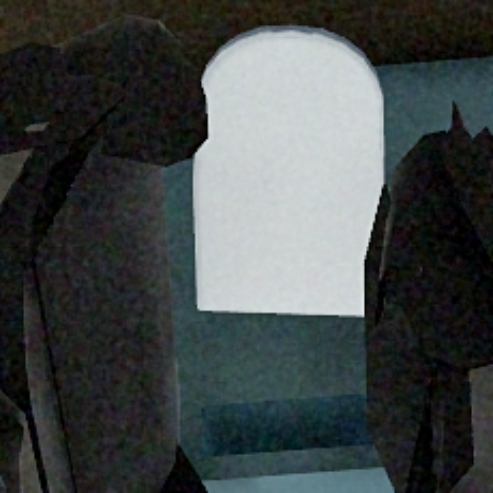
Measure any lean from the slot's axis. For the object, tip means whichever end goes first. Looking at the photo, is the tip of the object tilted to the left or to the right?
To the left.
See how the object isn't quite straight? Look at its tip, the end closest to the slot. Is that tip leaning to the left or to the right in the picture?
Left
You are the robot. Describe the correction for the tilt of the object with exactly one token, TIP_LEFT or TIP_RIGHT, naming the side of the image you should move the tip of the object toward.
TIP_RIGHT
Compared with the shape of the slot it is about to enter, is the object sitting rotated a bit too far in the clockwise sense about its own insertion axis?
Yes
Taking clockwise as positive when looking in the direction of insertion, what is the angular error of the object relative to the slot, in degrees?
4°
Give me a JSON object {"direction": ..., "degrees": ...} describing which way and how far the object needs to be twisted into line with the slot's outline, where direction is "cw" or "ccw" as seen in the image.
{"direction": "ccw", "degrees": 4}
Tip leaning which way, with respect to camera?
Toward the camera.
